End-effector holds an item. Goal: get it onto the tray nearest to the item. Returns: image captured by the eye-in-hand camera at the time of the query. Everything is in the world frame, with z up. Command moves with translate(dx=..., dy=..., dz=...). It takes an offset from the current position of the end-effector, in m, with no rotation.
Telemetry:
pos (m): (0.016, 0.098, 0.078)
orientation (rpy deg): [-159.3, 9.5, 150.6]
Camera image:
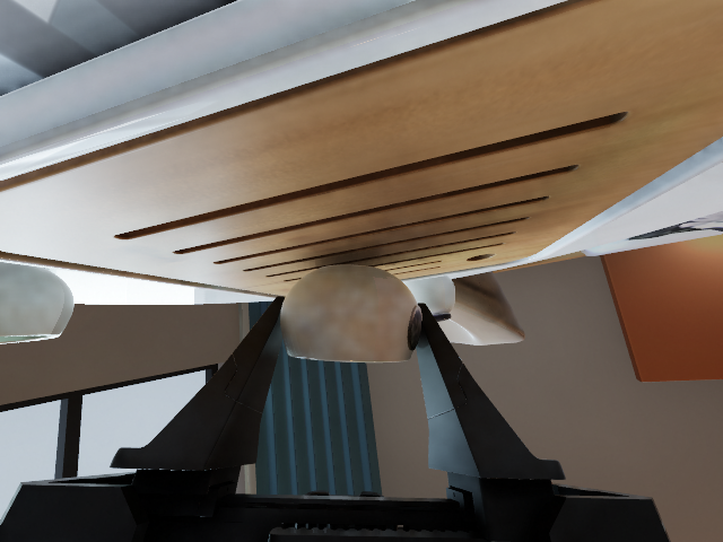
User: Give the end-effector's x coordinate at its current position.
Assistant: 0.016
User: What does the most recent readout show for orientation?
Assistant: [-159.3, 9.5, 150.6]
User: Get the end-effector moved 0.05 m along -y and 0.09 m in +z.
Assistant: translate(dx=0.000, dy=-0.050, dz=0.090)
